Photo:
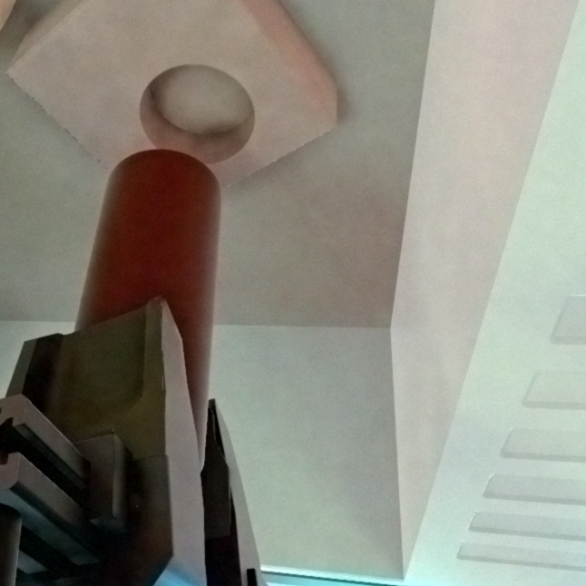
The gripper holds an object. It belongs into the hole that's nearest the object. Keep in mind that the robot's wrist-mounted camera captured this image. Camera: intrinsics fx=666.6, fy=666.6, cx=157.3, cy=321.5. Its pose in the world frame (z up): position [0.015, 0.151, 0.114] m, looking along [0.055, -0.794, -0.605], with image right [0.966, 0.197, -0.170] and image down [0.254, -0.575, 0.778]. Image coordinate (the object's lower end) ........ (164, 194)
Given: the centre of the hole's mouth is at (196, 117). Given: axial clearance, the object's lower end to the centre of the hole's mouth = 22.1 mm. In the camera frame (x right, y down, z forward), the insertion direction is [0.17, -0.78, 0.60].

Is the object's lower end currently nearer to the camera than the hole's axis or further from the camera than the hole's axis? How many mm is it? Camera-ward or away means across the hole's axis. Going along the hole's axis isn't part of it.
7 mm further
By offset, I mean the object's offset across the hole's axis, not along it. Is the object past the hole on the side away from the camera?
Yes
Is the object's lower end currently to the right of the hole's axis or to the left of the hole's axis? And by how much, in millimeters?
3 mm left
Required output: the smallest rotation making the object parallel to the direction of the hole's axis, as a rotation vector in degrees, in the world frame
[0, -4, 0]
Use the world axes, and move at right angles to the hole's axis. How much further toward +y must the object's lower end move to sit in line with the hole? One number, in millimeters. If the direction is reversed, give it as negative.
7
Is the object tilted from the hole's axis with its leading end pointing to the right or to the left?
left
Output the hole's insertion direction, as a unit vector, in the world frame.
[0.00, 0.00, -1.00]
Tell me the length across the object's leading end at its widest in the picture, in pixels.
116
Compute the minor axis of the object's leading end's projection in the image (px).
87
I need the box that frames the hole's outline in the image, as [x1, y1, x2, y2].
[139, 64, 254, 164]
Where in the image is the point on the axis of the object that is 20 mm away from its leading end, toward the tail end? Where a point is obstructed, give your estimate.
(155, 257)
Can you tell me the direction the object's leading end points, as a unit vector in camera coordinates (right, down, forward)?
[0.11, -0.80, 0.59]
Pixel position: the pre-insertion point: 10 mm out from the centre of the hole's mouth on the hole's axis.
(190, 142)
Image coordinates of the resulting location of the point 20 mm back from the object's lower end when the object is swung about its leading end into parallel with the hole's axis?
(149, 255)
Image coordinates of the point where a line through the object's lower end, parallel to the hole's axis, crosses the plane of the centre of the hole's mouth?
(178, 136)
